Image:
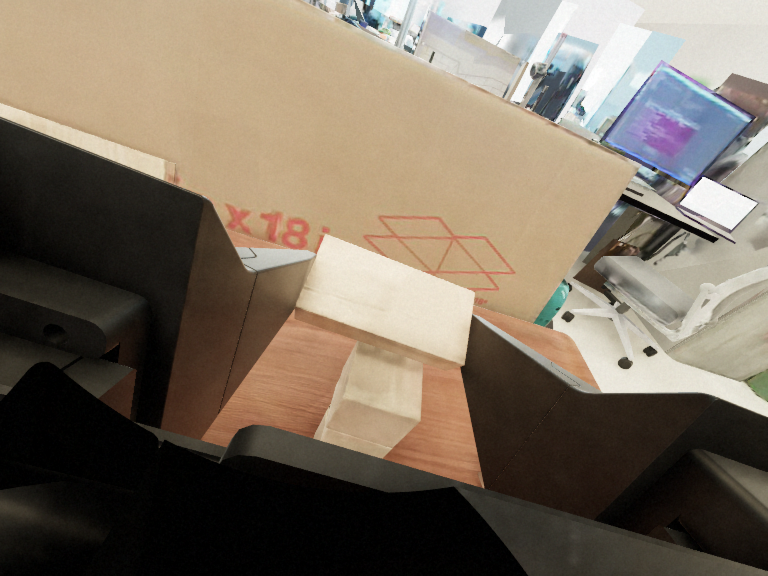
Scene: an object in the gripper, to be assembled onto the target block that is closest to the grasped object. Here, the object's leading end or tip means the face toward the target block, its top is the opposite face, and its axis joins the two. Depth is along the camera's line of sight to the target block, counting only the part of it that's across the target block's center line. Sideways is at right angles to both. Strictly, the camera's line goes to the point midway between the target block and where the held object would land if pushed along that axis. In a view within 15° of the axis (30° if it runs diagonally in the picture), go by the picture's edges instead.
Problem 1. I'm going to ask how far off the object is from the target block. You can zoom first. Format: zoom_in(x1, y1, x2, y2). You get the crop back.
zoom_in(220, 230, 520, 530)
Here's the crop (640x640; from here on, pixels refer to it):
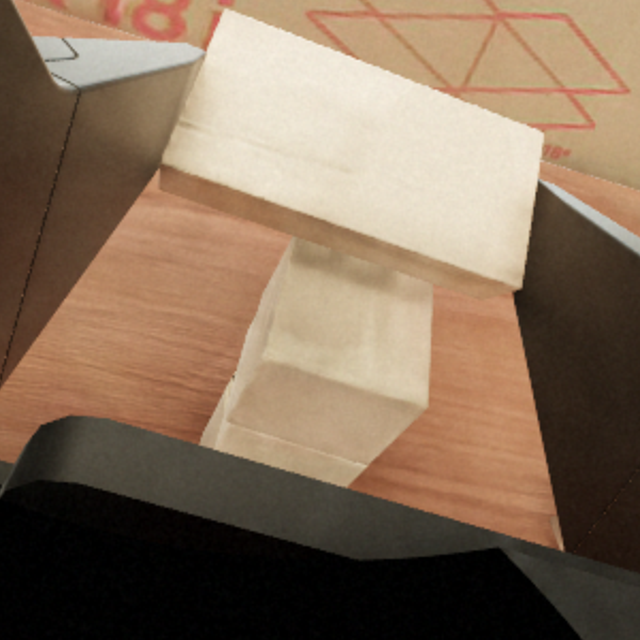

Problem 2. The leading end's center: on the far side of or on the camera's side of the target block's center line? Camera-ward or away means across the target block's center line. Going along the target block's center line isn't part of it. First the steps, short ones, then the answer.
Leading end at [347, 172], target block at [358, 308]
Gap along the axis ≈ 16.8 mm
Pushed straight on, it lands at [318, 227]
Its miss has a component of 46.4 px away from the camera
Scale that way ≈ 4.1 px/mm
Offset = 46.4 / 4.1 = 11.3 mm
Answer: Far side

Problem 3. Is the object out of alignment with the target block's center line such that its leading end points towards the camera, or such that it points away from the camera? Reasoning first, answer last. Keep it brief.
If it were straight, the object would be seen about 47° from end-on
It's seen about 24° from end-on
Its top leans 47 - 24 = 23° towards the camera, so its leading end points away from the camera
Answer: Away
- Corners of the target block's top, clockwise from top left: [295, 220], [435, 268], [431, 410], [262, 357]
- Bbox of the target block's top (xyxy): [262, 220, 435, 410]
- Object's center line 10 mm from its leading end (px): [364, 155]
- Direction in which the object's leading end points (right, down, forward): [-0.28, 0.36, 0.89]
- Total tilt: 24°
